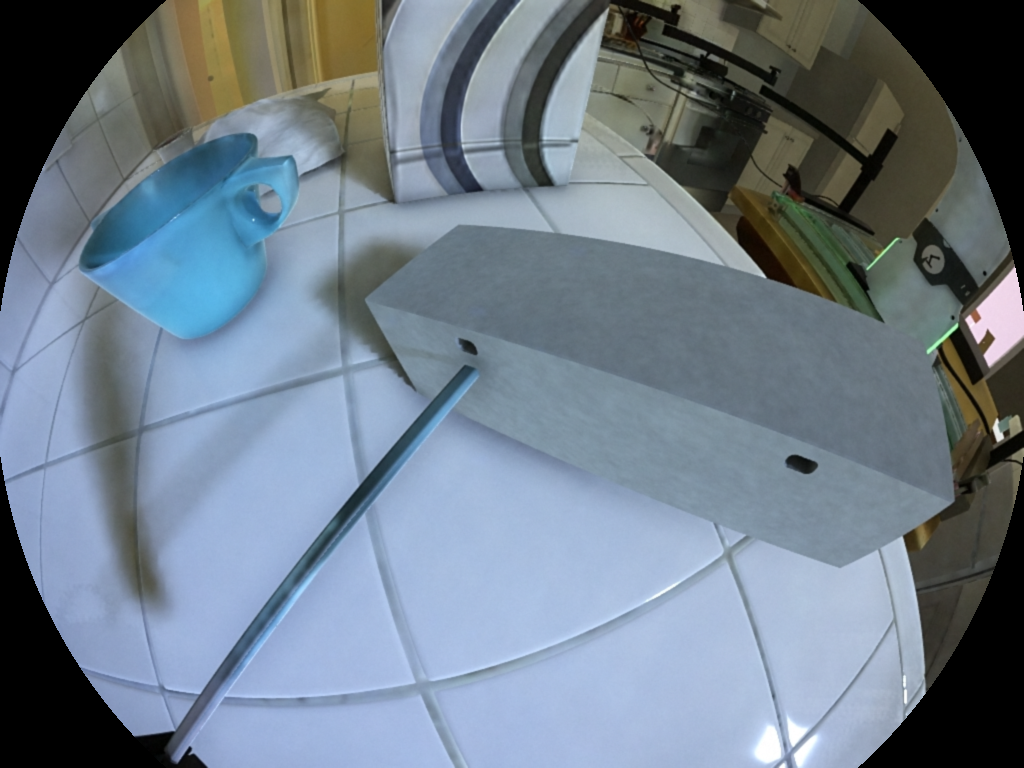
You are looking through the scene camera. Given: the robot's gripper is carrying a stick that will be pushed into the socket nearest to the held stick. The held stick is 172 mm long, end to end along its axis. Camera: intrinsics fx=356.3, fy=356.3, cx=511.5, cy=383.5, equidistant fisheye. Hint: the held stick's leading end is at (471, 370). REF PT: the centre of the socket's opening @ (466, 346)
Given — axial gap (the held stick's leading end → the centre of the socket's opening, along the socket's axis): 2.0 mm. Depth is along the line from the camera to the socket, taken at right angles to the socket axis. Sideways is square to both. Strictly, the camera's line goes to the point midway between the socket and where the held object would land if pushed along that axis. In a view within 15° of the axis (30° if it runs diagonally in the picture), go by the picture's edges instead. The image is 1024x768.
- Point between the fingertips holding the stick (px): (179, 767)
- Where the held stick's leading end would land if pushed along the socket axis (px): (476, 364)
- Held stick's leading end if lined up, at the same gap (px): (460, 352)

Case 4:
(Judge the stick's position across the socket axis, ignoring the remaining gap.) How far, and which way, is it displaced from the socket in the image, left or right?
4.6 mm right

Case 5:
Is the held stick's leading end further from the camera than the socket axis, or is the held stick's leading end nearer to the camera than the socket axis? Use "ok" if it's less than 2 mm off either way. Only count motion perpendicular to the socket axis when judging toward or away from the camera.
Further

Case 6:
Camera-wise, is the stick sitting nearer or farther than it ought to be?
farther

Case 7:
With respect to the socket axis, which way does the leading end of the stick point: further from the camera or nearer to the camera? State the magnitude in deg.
Further, 3 degrees

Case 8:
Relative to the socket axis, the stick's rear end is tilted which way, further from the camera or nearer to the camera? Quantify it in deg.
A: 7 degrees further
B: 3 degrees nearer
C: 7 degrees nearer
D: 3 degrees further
B
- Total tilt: 3 degrees
